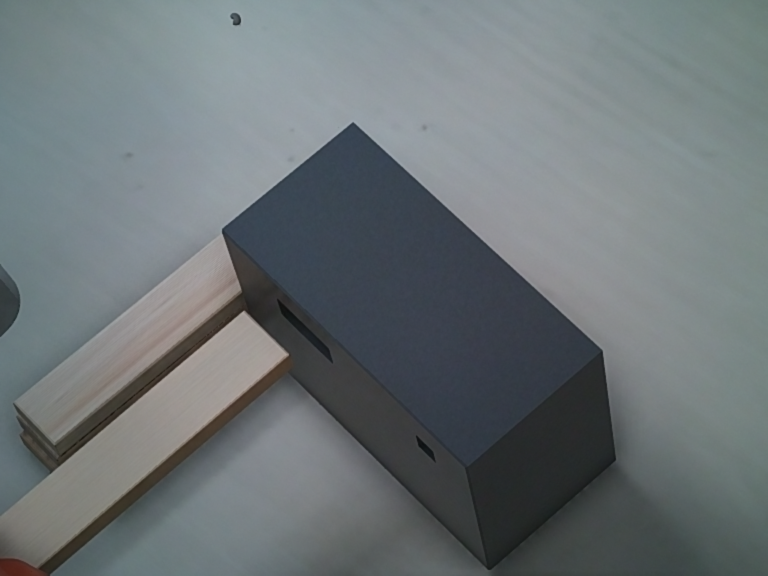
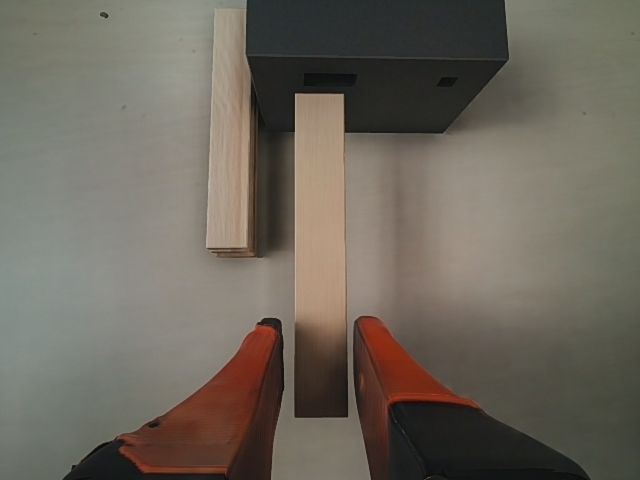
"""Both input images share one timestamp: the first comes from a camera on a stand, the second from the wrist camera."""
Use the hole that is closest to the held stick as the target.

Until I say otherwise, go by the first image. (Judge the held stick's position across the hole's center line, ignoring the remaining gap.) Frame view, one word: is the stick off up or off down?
up
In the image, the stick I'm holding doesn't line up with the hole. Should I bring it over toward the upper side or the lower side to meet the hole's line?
lower
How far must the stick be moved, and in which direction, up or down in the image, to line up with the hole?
4 mm down
